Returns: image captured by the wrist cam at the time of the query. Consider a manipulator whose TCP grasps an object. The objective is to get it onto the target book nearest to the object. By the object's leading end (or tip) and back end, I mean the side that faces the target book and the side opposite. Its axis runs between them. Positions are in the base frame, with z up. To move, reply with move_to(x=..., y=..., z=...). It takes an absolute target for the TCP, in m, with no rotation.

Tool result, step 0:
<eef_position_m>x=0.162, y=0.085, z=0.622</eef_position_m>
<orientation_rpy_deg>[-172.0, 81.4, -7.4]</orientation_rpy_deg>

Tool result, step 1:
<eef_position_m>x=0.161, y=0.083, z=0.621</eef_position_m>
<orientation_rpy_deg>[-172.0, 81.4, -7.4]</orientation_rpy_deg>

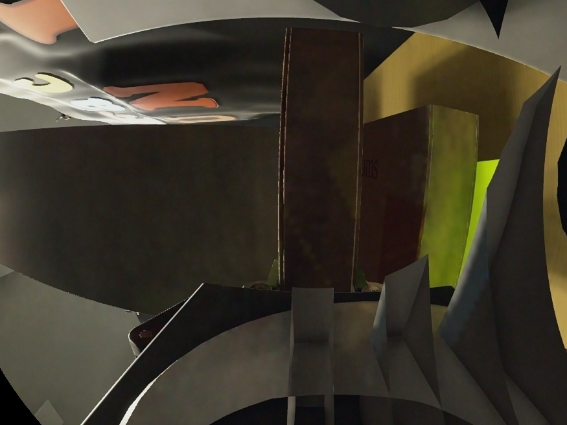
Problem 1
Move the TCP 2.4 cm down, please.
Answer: move_to(x=0.161, y=0.083, z=0.597)
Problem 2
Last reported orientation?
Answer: [-172.0, 81.4, -7.4]
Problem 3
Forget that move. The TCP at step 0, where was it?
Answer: x=0.162, y=0.085, z=0.622
